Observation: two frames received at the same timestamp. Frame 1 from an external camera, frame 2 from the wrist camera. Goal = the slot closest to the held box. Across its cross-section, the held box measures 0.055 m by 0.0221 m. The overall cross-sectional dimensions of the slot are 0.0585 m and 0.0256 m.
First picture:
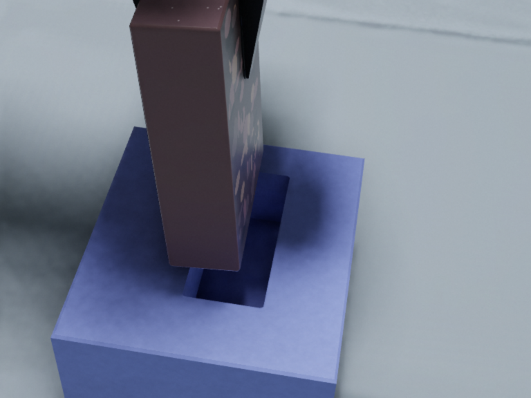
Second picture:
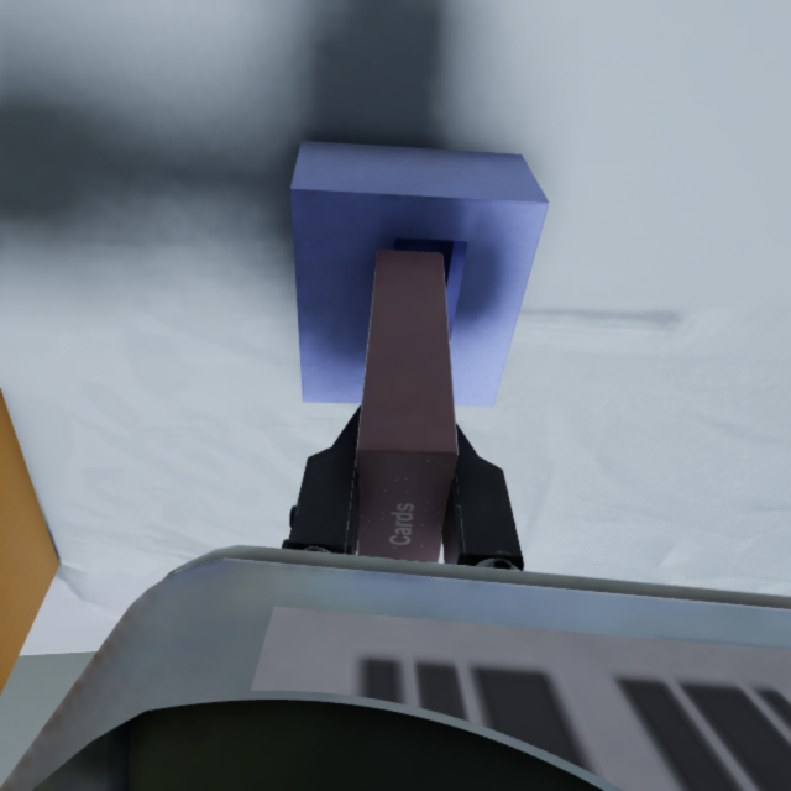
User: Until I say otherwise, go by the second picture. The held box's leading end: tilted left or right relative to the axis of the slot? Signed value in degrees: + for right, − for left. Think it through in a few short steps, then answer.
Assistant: Leading end at x=405, y=318
50 mm back along its center line: x=403, y=414
If it were straight, that would be at x=415, y=415
The difference has a component of 11.4 px left
At about 3.32 px/mm, that's 11.4 / 3.32 = 3.4 mm
Its rear end leans asin(3.4 / 50) = 4° that way, so its leading end points right
Answer: 4
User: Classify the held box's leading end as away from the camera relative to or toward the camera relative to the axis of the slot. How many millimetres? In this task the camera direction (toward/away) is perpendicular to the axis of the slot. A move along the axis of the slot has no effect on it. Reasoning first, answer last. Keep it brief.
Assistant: The second picture: leading end at x=405, y=318, slot at x=422, y=309
The first picture: leading end at x=219, y=205, slot at x=239, y=232
Let g be the gap along the axis, d the offset away from the second picture's camera, and s the offset to the right in the second picture
s ≈ -6.7 mm
In the second picture it looks 2.2 mm out along the axis: 0.57 g + 0.82 d + 0.02 s = 2.2
In the first picture it looks 8.7 mm out along the axis: 0.66 g - 0.75 d + 0.03 s = 8.7
Solving: g = 9.3 mm, d = -3.6 mm
Answer: 3.6 mm toward
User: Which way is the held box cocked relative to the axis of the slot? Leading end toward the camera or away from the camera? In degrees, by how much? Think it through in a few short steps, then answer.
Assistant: Leading end at x=405, y=318
50 mm back along its center line: x=403, y=414
If it were straight, that would be at x=415, y=415
The difference has a component of 2.1 px toward the camera
At about 2.33 px/mm, that's 2.1 / 2.33 = 0.9 mm
Its rear end leans asin(0.9 / 50) = 1° that way, so its leading end points away from the camera
Answer: 1° away
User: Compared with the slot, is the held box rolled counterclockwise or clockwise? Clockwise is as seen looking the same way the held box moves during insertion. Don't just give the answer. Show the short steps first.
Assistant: Across its leading end, its midline runs from x=375, y=316 to x=435, y=319
Matched to the slot, that would run from x=375, y=316 to x=435, y=320
So it's rolled about 2° counterclockwise
Answer: Counterclockwise
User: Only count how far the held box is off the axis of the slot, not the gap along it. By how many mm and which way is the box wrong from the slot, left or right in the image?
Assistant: 6.7 mm left
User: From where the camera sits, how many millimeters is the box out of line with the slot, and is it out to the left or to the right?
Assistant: 6.7 mm, to the left
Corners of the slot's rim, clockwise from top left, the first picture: x=218, y=166, x=290, y=176, x=263, y=308, x=181, y=295
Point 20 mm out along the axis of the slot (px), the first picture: x=240, y=190
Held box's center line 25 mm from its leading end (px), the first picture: x=213, y=148
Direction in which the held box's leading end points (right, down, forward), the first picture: [0.03, 0.70, 0.72]
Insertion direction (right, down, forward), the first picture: [-0.04, 0.69, 0.73]
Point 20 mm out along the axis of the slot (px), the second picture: x=427, y=341
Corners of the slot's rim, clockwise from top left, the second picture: x=395, y=237, x=468, y=241, x=445, y=368, x=384, y=367
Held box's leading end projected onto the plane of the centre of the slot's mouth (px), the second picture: x=404, y=304
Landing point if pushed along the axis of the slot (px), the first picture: x=219, y=224
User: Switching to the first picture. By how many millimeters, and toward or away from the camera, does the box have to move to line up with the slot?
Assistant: 3.5 mm toward the camera.
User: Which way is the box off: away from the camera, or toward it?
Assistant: away
